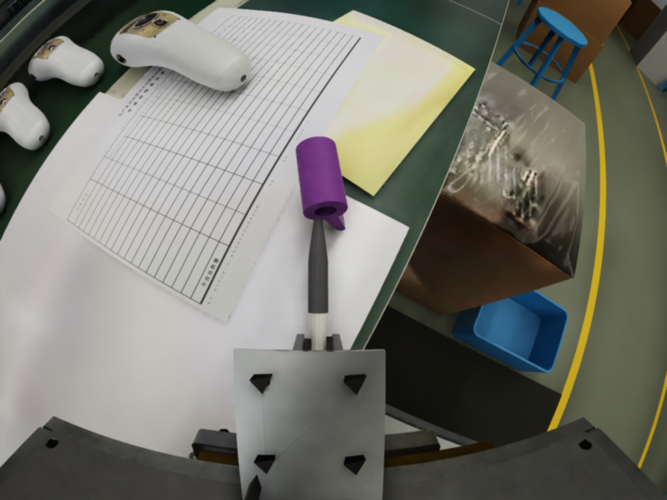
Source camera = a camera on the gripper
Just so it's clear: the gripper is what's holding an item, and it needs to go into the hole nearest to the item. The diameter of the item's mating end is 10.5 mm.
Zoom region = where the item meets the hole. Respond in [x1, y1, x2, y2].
[260, 170, 370, 280]
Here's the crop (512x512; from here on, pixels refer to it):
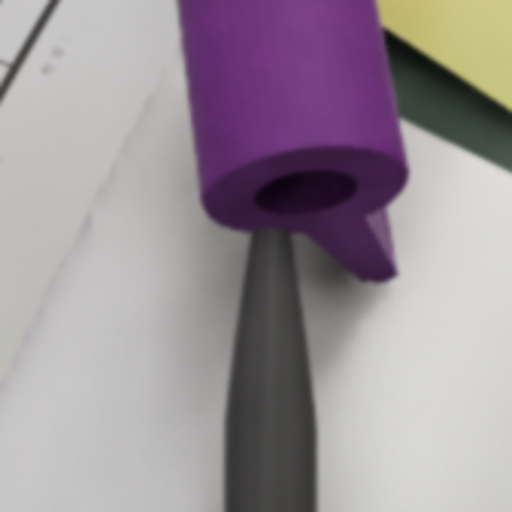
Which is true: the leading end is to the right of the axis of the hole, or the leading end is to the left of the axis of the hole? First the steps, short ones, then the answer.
Leading end at (270, 229), hole at (306, 193)
Gap along the axis ≈ 3.1 mm
Pushed straight in, it lands at (267, 204)
Its miss has a component of 40.2 px to the left
Scale that way ≈ 8.75 px/mm
Offset = 40.2 / 8.75 = 4.6 mm
So: left
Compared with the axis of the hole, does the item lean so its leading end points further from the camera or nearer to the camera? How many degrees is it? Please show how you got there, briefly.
If it were straight, the item would be seen about 67° from end-on
It's seen about 79° from end-on
Its back end leans 79 - 67 = 12° further from the camera, so its leading end points nearer to the camera
So: nearer, 12°
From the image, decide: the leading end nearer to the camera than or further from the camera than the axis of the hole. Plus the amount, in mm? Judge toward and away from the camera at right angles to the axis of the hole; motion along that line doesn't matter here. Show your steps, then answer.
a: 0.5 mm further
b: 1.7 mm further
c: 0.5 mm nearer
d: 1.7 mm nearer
Leading end at (270, 229), hole at (306, 193)
Gap along the axis ≈ 3.1 mm
Pushed straight in, it lands at (267, 204)
Its miss has a component of 5.9 px further from the camera
Scale that way ≈ 3.51 px/mm
Offset = 5.9 / 3.51 = 1.7 mm
So: b
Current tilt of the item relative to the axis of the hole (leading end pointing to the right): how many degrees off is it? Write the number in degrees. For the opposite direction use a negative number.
9
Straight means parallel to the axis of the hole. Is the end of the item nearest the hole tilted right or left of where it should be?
right
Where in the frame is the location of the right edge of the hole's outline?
(357, 185)
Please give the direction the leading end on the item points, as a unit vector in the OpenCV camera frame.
[0.00, -1.00, 0.08]
